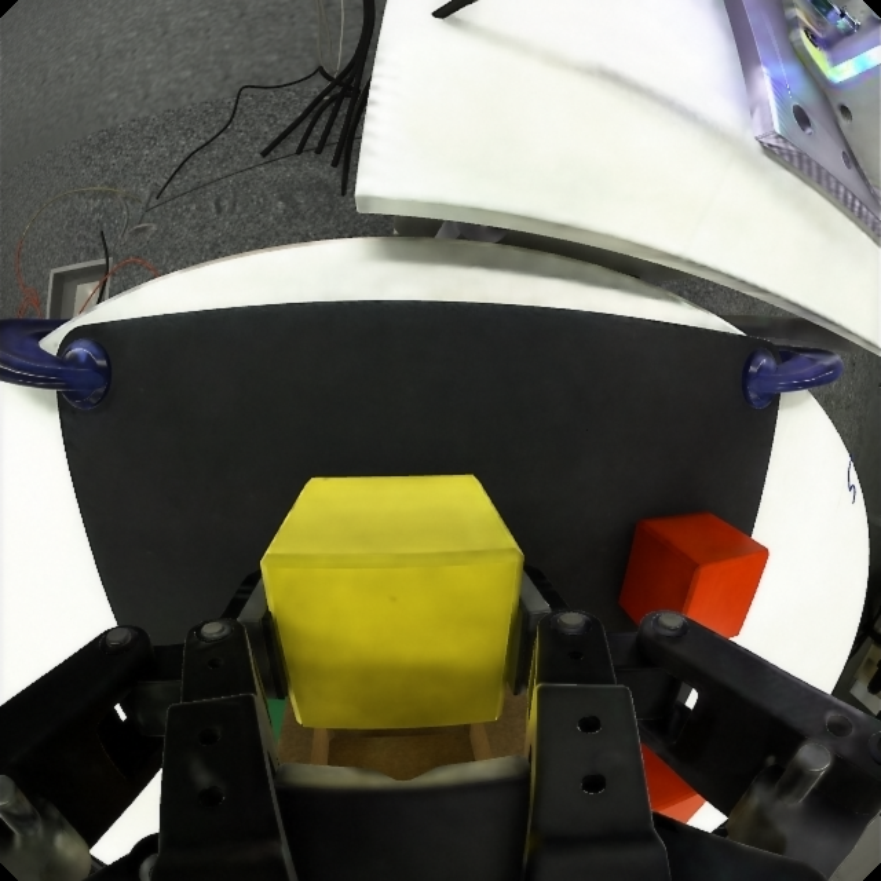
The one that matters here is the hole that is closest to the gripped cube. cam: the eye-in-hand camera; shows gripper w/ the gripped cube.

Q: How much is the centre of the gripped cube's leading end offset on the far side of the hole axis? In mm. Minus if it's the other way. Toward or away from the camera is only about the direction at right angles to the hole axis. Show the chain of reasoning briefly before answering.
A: Leading end at [397, 665], hole at [400, 753]
Gap along the axis ≈ 25.3 mm
Pushed straight in, it lands at [399, 718]
Its miss has a component of 35.3 px further from the camera
Scale that way ≈ 2.46 px/mm
Offset = 35.3 / 2.46 = 14.3 mm
=> 14.3

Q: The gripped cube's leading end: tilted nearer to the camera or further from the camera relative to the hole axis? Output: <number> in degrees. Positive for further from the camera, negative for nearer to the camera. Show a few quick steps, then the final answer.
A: Leading end at [397, 665]
30 mm back along its center line: [392, 578]
If it were straight, that would be at [394, 580]
The difference has a component of 1.4 px further from the camera
At about 2.17 px/mm, that's 1.4 / 2.17 = 0.6 mm
Its back end leans asin(0.6 / 30) = 1° that way, so its leading end points nearer to the camera
=> -1

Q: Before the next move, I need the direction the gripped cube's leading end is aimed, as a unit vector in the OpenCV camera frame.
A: [-0.01, 0.97, 0.22]

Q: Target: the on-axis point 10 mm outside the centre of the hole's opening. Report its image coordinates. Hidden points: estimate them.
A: [399, 735]

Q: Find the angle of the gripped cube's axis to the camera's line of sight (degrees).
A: 46
